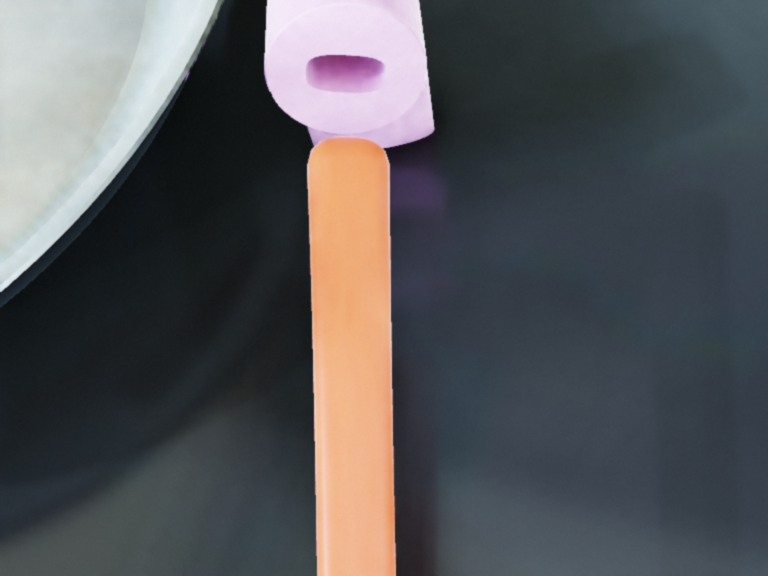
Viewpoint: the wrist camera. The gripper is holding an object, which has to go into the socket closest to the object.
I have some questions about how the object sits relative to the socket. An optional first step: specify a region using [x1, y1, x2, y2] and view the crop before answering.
[210, 0, 580, 370]
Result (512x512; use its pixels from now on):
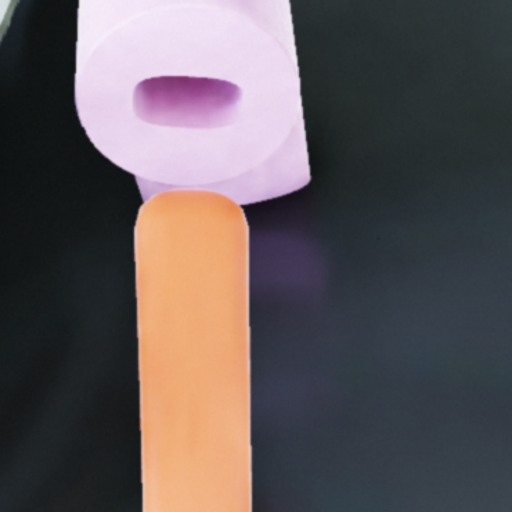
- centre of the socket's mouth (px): (188, 102)
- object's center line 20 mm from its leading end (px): (193, 322)
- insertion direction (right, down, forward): [-0.05, -0.79, 0.61]
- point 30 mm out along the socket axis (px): (194, 239)
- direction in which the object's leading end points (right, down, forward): [-0.03, -0.95, 0.30]
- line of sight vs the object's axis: 63 degrees
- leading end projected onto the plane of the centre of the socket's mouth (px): (186, 103)
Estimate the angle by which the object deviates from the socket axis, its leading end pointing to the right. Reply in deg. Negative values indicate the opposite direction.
1
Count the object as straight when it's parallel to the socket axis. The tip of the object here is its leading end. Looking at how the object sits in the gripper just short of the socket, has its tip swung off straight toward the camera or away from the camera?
Its tip has swung 20° toward the camera.
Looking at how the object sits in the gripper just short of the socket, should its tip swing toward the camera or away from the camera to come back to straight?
Its tip should swing 20° away from the camera.
